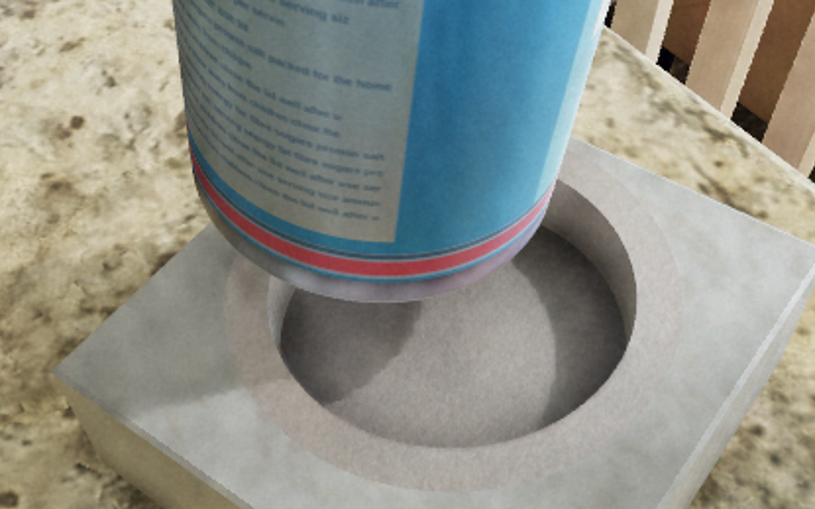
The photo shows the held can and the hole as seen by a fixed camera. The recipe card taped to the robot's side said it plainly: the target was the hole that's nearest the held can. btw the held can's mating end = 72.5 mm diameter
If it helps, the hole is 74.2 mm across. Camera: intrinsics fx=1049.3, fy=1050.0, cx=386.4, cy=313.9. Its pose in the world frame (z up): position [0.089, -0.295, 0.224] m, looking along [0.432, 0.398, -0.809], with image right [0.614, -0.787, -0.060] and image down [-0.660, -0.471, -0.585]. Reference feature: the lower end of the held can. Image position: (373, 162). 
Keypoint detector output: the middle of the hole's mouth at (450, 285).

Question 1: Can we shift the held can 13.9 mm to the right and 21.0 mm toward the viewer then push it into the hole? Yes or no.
No. Tilt the held can's back end 7° to the left, pivoting on its leading end. Then make that move, and slide it straight in.
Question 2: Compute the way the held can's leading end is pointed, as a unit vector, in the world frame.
[-0.07, 0.11, -0.99]
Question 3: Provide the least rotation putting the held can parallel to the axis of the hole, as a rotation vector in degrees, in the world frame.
[-6, -4, 0]
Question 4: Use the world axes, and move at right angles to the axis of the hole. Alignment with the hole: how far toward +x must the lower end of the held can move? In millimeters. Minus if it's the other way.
-7.2
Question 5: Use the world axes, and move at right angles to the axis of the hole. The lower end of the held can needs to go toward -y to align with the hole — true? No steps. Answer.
yes
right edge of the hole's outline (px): (634, 274)
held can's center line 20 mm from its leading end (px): (380, 88)
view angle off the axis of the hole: 37°
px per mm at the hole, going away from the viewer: 3.9
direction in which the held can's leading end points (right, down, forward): [-0.07, 0.57, 0.82]
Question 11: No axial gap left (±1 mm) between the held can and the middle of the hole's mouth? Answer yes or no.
no
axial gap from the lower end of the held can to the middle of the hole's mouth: 15.2 mm
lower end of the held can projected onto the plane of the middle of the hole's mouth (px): (378, 212)
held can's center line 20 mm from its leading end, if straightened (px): (366, 87)
